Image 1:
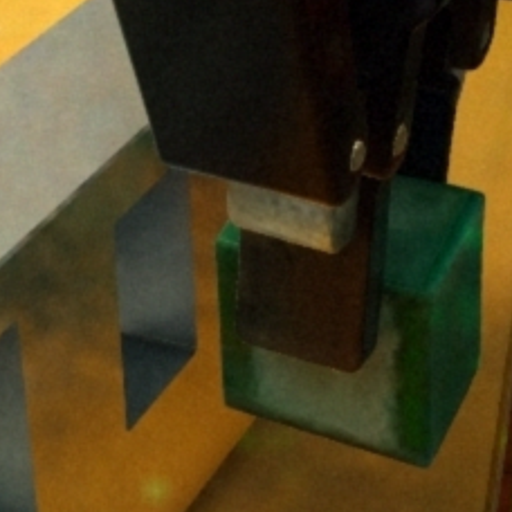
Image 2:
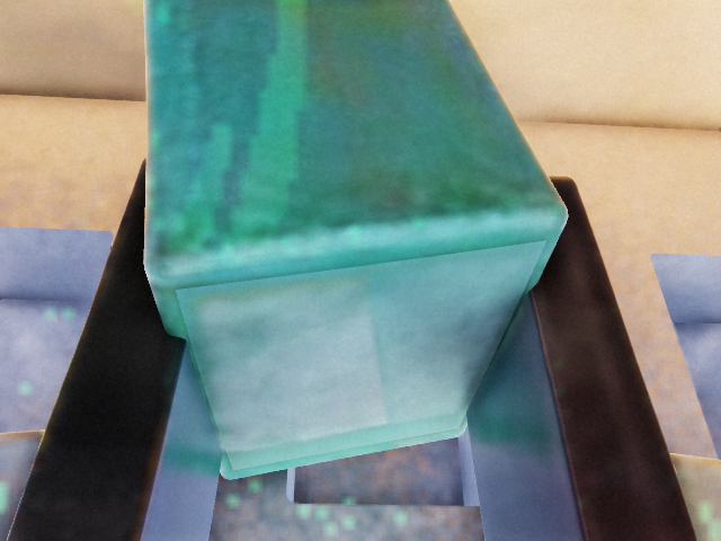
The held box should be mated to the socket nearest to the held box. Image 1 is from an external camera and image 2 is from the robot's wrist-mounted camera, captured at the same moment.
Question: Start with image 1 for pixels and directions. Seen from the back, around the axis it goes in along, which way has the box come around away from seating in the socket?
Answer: Counterclockwise
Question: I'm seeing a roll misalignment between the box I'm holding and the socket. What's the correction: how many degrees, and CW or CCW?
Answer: 12° CW
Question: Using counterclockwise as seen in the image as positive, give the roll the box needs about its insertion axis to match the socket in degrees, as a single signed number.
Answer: -12
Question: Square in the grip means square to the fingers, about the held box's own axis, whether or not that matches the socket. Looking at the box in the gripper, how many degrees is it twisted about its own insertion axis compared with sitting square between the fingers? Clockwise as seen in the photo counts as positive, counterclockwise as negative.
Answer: -12°
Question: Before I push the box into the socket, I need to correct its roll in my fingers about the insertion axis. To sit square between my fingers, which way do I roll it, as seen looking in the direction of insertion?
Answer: Clockwise
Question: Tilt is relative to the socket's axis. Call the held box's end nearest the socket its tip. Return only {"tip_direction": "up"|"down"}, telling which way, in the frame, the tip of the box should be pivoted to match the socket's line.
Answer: {"tip_direction": "down"}
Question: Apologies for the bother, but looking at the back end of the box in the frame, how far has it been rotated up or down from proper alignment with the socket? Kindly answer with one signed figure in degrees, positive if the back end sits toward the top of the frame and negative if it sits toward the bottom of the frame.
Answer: -3°
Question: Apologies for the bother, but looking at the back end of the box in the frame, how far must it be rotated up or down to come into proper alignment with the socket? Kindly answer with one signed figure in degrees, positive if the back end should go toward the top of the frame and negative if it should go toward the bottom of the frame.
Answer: +3°
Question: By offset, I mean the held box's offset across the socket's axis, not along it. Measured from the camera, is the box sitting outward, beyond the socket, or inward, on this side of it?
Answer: Outward
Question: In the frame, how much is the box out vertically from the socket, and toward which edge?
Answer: 6.1 mm, toward the top edge
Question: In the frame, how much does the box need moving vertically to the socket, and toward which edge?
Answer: 6.1 mm, toward the bottom edge
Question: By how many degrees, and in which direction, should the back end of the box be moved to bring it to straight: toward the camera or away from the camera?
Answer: 3°, toward the camera
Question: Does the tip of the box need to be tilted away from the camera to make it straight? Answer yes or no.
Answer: yes
